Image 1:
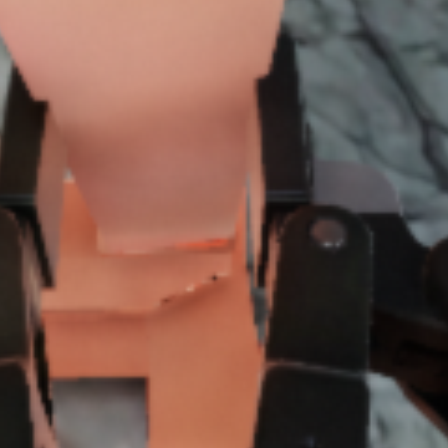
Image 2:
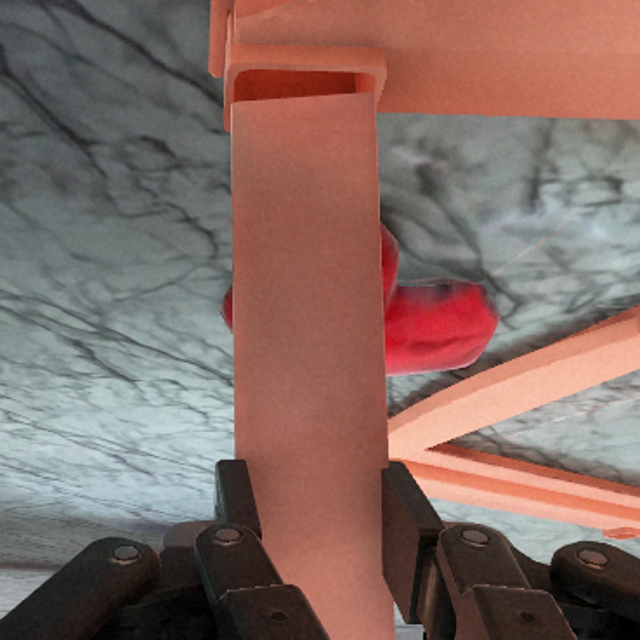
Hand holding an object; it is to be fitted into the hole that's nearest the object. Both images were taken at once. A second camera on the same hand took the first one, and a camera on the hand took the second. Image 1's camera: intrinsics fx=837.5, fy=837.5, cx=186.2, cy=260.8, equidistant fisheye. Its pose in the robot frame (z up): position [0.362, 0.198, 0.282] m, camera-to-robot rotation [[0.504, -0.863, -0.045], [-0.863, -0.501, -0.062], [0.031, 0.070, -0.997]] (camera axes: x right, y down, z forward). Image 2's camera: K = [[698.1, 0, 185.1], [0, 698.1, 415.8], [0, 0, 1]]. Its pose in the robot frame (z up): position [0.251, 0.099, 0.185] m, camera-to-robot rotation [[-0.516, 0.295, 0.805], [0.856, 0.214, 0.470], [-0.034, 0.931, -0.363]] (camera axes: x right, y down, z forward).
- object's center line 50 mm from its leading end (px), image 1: (160, 158)
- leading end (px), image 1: (167, 211)
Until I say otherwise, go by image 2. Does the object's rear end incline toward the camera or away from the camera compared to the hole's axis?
away
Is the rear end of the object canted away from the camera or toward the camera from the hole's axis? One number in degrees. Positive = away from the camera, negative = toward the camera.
15
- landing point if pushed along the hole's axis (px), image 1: (167, 211)
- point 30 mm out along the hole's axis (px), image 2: (304, 193)
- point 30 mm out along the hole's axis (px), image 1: (167, 214)
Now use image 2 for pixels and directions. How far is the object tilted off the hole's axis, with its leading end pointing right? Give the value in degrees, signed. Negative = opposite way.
1
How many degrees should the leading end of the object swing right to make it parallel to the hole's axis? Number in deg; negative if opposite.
-1
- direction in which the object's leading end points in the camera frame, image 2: [0.00, -0.99, 0.12]
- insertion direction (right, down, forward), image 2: [0.03, -0.93, 0.36]
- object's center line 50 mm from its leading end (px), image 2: (305, 303)
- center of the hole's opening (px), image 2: (301, 101)
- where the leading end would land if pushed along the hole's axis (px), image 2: (300, 102)
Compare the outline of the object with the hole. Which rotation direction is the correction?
Clockwise
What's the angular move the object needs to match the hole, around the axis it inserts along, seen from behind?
7 degrees clockwise
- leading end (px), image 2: (300, 118)
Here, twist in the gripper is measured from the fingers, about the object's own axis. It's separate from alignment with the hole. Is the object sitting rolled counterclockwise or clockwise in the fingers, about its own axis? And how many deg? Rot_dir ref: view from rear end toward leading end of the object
counterclockwise, 8°
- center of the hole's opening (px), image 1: (166, 212)
